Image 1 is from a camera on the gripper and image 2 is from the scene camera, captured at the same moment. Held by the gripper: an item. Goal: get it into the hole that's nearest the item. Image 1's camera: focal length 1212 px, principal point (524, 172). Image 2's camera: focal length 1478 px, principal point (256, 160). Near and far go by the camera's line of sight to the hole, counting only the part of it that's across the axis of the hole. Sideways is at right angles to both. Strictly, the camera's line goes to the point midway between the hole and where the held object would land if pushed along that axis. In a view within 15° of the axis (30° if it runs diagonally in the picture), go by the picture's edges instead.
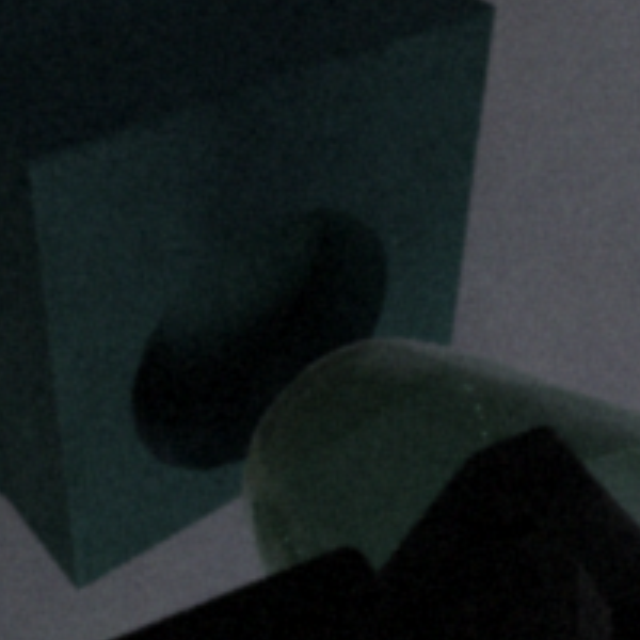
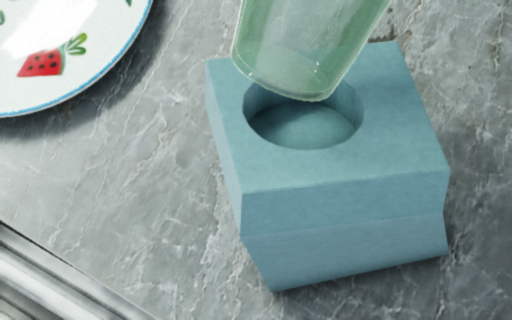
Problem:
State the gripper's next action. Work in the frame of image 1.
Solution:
Tilt the item's tail end 26° away from the camera, pivoting on its leading end. Move the item 4.7 mm up in the image and 16.1 mm toward the camera. Then guide it straight in.
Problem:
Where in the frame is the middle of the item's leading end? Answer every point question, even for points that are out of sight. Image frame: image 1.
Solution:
(367, 462)
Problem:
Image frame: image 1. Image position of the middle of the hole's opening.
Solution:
(270, 342)
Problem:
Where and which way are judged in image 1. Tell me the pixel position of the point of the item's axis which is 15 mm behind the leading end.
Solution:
(397, 489)
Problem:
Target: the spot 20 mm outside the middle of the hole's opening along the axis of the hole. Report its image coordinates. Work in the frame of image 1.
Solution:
(323, 391)
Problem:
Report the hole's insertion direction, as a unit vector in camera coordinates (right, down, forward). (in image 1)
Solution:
[-0.70, -0.47, 0.53]
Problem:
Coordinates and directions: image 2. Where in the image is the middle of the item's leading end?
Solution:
(280, 74)
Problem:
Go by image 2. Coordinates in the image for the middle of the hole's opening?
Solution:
(303, 107)
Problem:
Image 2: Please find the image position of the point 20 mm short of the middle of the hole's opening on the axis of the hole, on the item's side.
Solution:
(305, 81)
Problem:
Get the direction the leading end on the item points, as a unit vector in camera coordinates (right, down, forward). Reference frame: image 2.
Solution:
[-0.36, 0.84, 0.41]
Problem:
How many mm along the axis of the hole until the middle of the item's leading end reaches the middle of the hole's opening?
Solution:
31.2 mm
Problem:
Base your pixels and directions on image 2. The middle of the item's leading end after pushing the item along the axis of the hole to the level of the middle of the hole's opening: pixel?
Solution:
(277, 116)
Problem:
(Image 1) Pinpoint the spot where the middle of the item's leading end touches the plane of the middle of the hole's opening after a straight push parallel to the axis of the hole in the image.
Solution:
(285, 384)
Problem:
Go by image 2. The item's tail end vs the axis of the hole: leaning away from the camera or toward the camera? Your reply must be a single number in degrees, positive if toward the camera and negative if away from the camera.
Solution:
-19
